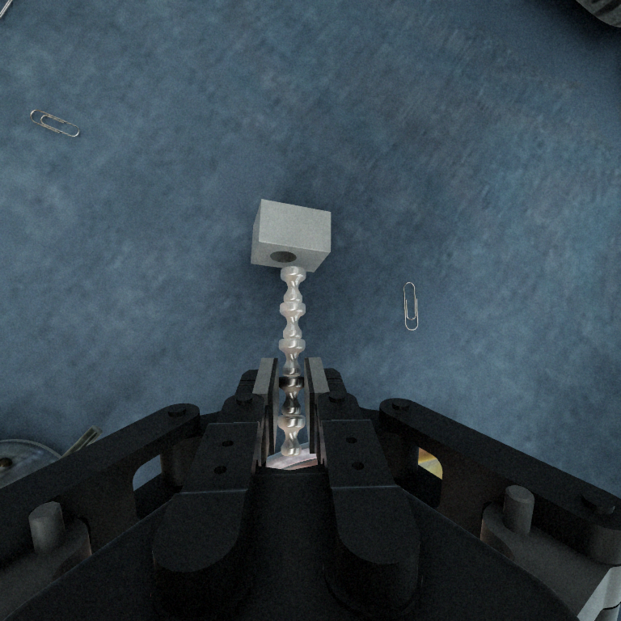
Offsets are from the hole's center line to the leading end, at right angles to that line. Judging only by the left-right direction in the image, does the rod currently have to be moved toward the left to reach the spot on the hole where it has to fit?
Yes
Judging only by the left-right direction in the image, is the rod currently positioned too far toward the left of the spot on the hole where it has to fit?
No
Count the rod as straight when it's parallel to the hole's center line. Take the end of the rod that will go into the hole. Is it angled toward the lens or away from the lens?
Toward the lens
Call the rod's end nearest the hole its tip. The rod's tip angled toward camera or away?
toward
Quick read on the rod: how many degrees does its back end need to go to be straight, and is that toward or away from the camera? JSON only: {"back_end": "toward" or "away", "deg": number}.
{"back_end": "toward", "deg": 5}
